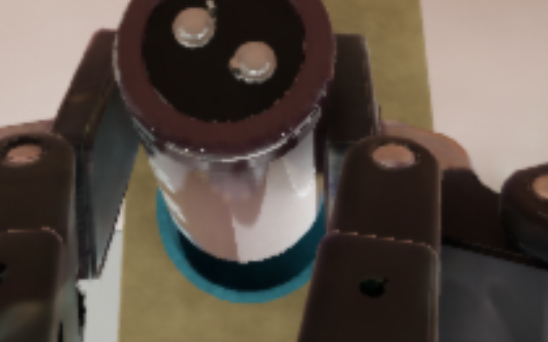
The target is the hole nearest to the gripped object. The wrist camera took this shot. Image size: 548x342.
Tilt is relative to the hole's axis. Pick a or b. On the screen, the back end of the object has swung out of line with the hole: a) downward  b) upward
b
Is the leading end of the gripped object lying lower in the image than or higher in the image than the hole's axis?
Higher
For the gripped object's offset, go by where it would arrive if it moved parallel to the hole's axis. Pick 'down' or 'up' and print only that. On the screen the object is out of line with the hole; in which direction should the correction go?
down
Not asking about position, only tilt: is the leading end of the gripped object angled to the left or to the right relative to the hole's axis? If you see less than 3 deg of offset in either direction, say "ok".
ok
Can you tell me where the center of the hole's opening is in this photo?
(249, 201)
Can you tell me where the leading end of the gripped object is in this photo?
(245, 177)
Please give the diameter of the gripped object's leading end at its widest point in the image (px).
164
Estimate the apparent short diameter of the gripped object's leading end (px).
160
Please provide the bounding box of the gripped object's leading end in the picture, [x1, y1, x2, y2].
[164, 100, 326, 263]
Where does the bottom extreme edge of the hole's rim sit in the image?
(249, 292)
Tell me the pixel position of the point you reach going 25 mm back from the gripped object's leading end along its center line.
(237, 131)
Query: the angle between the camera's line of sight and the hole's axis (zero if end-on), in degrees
10.4
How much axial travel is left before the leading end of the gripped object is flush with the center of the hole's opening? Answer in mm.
Unclear from nearly end-on: about 2 to 23 mm. A look from the side would help.
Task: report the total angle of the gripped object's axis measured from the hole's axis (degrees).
5.7
